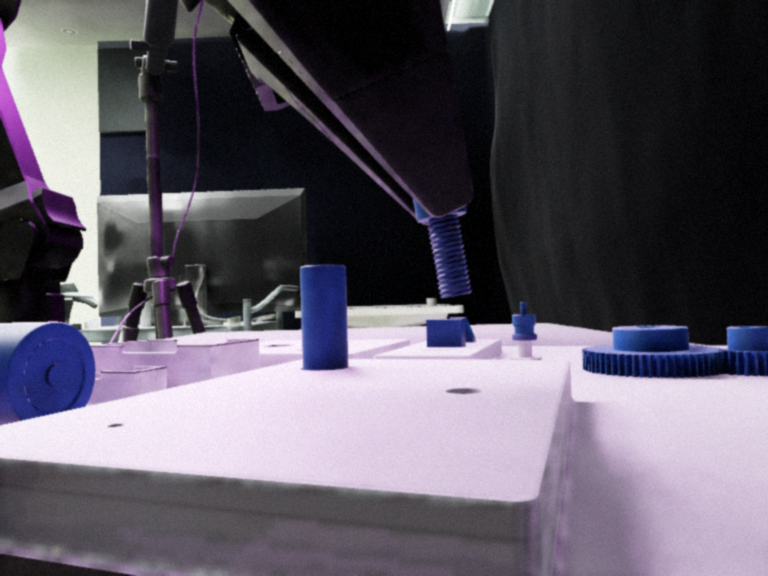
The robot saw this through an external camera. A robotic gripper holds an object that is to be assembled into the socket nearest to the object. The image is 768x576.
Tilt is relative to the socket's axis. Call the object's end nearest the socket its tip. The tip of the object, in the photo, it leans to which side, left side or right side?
right
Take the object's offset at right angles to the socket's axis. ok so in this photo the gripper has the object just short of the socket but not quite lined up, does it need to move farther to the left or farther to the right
farther to the right
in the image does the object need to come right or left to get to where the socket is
right
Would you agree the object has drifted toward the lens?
No
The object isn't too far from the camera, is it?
Yes, it is.
